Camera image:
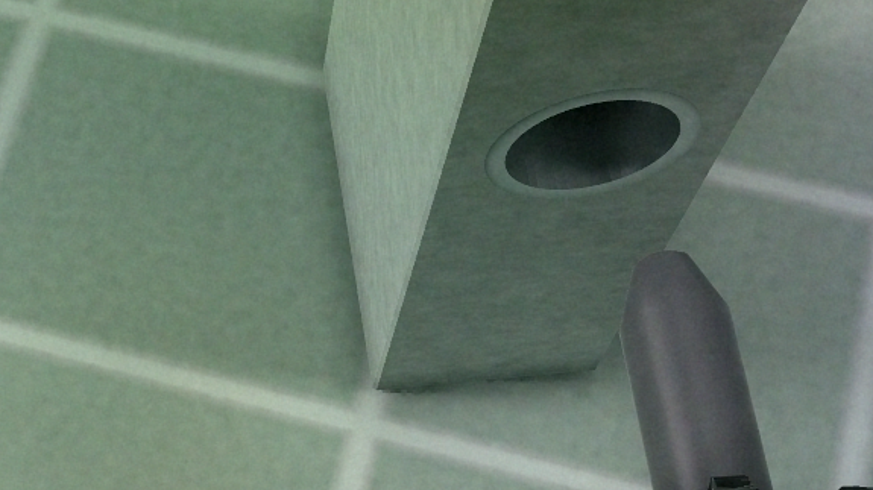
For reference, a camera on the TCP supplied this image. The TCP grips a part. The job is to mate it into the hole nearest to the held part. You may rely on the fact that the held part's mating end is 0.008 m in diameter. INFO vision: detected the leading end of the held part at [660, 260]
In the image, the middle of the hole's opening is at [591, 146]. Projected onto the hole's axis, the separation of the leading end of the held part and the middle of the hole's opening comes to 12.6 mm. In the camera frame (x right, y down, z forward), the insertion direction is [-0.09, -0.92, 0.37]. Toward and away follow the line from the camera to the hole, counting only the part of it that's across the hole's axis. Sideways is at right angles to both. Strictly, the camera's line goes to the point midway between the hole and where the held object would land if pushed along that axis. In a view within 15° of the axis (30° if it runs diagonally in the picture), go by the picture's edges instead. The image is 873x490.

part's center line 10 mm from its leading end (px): [688, 383]
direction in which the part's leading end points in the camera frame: [-0.09, -0.93, 0.36]
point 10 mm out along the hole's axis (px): [616, 258]
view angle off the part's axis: 66.8°
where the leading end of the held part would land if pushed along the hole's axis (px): [627, 116]
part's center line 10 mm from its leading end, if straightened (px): [688, 383]
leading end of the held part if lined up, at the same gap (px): [622, 288]
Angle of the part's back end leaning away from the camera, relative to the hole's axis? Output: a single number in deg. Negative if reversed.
0.7
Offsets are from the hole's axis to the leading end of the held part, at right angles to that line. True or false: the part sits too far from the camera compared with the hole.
False
